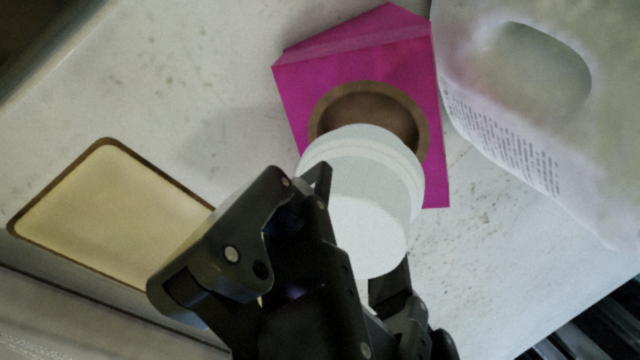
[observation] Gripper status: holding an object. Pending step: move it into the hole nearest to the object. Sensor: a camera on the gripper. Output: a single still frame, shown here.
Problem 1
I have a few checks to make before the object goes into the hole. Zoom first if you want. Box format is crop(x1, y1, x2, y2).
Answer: crop(240, 20, 530, 310)
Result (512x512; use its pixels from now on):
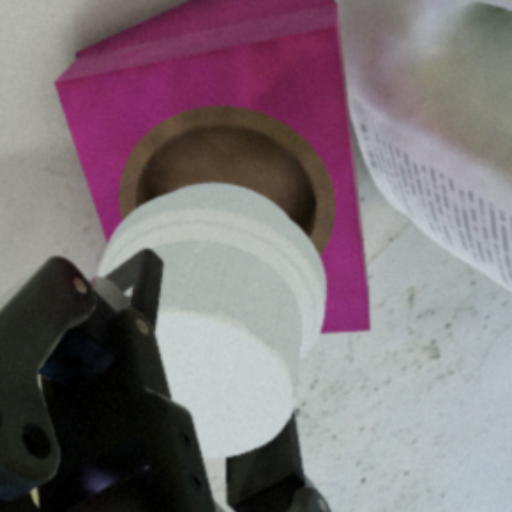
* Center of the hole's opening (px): [223, 209]
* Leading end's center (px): [218, 256]
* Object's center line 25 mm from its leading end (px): [207, 301]
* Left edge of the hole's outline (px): [136, 186]
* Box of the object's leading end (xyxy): [136, 182, 303, 320]
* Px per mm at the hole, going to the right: 3.0
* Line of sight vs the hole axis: 30.1 degrees
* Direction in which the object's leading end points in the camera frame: [0.22, -0.60, 0.77]
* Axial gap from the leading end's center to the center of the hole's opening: 2.3 mm
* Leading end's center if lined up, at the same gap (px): [222, 213]
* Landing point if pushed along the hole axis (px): [219, 252]
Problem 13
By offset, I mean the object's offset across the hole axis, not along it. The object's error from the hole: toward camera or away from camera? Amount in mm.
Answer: Away from camera, 16.8 mm.
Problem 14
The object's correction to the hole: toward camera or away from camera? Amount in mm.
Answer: Toward camera, 16.8 mm.
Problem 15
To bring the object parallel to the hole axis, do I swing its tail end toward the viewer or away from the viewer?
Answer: Toward
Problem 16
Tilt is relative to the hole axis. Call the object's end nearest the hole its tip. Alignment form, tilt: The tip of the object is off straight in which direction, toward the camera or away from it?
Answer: The tip is off straight by 2.3° toward the camera.
